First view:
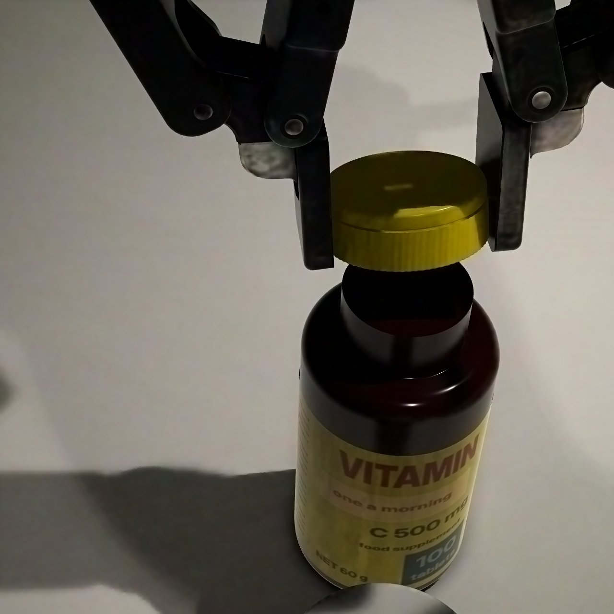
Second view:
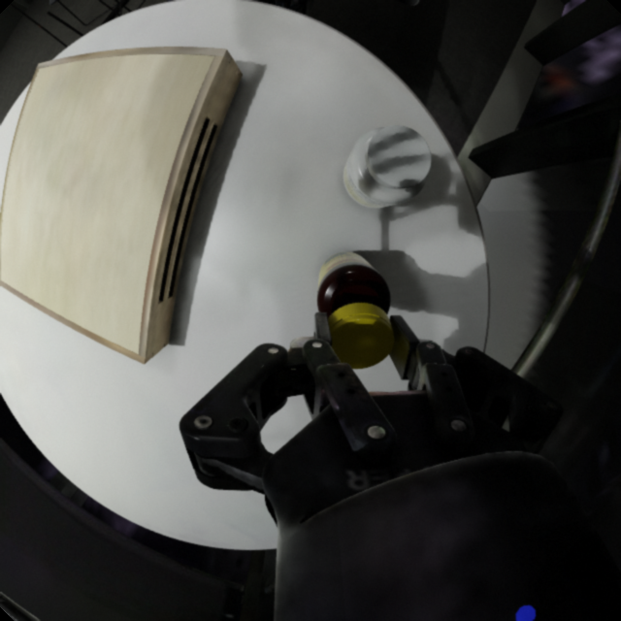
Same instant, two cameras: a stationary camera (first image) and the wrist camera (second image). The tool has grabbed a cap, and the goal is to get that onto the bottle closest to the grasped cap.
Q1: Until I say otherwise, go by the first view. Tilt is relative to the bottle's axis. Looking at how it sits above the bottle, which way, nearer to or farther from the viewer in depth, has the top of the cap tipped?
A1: Away from the viewer
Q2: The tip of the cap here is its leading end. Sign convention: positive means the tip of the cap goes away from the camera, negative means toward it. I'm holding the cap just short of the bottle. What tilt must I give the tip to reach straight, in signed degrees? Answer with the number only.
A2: 18
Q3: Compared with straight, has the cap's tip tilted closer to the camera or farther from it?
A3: Closer to the camera.
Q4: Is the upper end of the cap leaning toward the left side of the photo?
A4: Yes
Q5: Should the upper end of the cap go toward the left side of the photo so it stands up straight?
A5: No
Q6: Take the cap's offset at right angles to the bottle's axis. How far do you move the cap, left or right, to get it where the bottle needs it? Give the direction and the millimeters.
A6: 2 mm right
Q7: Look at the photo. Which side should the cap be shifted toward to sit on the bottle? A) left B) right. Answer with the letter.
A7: B
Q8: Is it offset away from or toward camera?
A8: Away
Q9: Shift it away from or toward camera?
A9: Toward
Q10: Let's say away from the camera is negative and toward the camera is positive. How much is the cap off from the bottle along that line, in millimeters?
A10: -9 mm
